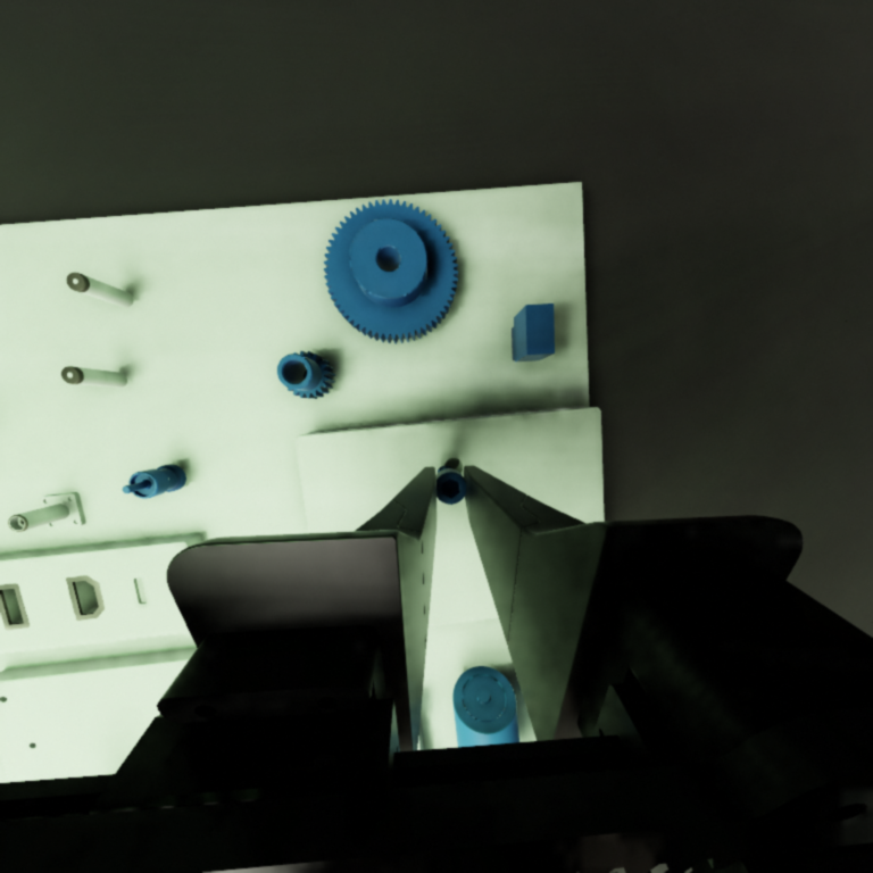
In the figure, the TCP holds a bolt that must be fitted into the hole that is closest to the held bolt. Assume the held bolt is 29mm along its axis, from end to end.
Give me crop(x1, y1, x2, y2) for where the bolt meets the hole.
crop(390, 420, 510, 540)
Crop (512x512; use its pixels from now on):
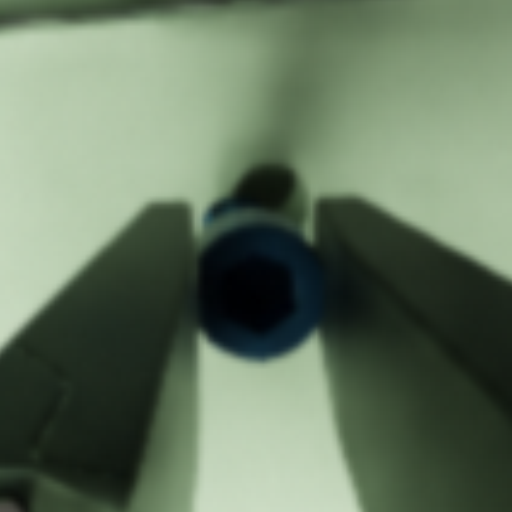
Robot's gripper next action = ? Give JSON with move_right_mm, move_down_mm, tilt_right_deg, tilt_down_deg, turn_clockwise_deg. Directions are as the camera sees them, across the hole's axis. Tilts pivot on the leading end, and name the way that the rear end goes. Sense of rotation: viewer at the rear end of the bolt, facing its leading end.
{"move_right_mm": 4.2, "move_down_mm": -2.8, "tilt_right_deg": 0, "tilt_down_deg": 2, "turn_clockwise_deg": 0}
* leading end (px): (236, 229)
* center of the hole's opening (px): (271, 202)
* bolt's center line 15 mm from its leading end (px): (245, 259)
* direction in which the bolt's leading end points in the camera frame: [-0.03, -0.07, 1.00]
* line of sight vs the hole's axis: 13.6°
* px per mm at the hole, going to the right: 8.6
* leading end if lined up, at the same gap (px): (272, 204)
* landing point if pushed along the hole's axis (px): (235, 227)
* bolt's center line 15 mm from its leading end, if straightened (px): (245, 264)
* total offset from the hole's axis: 5.1 mm
